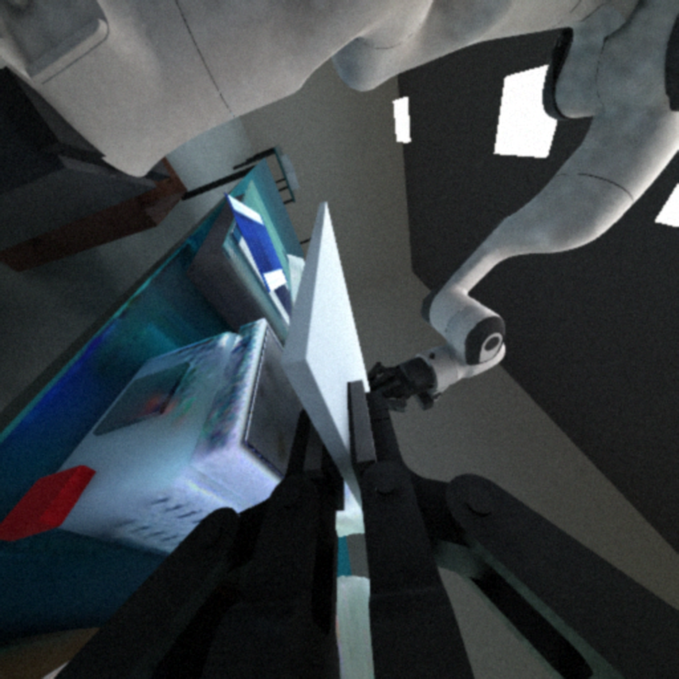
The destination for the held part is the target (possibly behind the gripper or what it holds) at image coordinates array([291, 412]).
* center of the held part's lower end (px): [356, 388]
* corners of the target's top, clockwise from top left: [265, 317], [313, 398], [322, 521], [234, 449]
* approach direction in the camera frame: [-0.95, 0.32, 0.06]
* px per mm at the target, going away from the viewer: 0.4
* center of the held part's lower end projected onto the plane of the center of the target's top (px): [284, 411]
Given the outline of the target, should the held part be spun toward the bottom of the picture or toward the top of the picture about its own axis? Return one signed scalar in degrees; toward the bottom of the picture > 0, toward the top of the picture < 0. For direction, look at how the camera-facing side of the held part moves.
-1.4
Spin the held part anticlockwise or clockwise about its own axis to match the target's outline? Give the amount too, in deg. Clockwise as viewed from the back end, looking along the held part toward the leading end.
1.4 degrees clockwise
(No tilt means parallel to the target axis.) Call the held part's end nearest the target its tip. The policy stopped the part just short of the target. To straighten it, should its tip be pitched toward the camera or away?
Its tip should be pitched toward the camera.
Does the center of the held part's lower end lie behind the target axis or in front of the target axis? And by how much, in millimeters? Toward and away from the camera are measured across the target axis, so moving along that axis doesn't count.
Can't tell exactly from this view: probably between 21.0 mm in front and 7.0 mm in front. A closer look or another angle would help.
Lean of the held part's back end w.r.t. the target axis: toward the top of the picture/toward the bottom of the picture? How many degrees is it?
8.4 degrees down
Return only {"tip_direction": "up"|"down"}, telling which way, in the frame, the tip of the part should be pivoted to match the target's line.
{"tip_direction": "down"}
